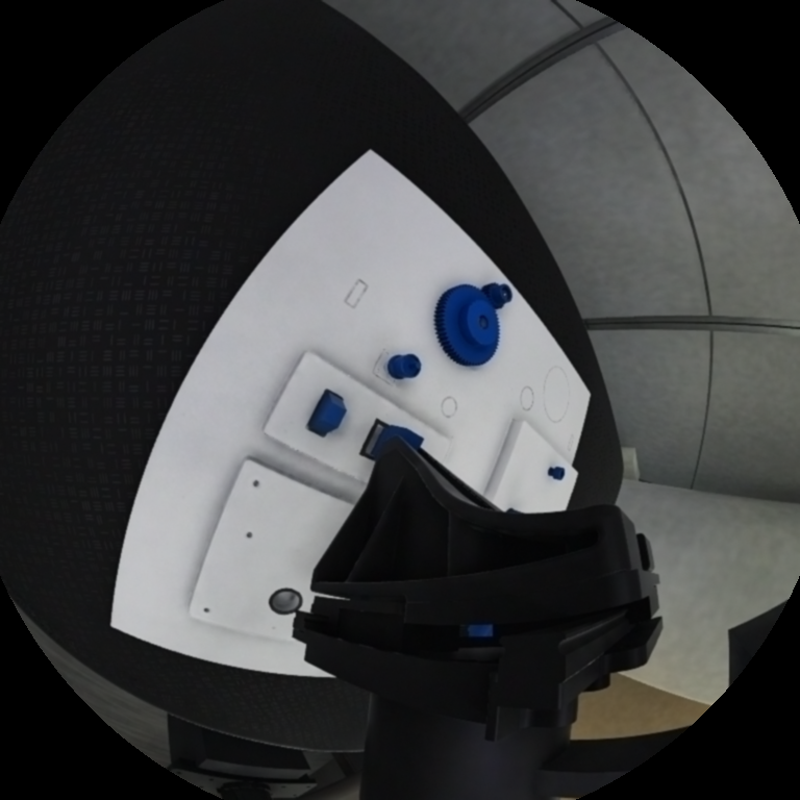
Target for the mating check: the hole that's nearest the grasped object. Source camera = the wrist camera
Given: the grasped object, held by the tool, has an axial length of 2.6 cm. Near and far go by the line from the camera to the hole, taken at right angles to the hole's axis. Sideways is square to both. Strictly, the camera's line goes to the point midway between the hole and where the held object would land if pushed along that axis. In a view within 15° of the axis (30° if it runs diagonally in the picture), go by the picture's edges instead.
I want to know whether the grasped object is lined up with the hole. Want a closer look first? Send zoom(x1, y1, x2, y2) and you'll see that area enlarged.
zoom(330, 380, 440, 490)
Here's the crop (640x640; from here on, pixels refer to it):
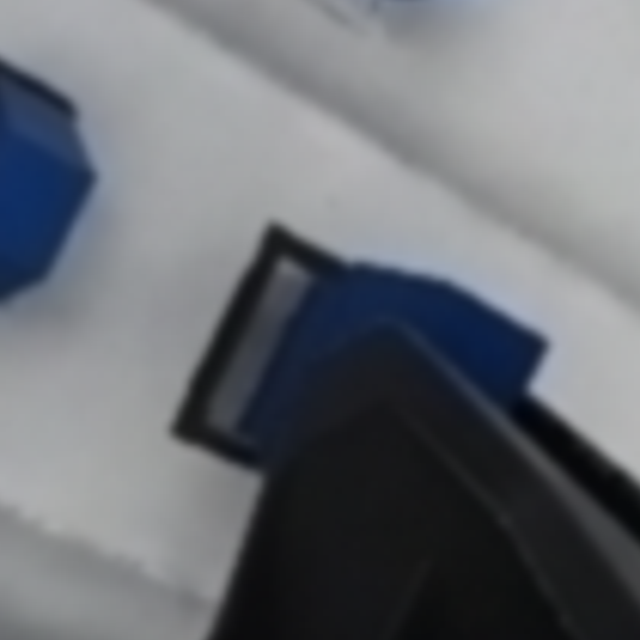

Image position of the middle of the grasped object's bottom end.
(303, 374)

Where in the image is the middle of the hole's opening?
(280, 357)

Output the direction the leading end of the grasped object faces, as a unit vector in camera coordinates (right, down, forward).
[-0.50, -0.03, 0.87]

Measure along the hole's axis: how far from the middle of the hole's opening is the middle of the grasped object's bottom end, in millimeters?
9.4 mm

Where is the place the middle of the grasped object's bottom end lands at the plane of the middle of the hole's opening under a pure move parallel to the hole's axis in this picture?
(259, 359)
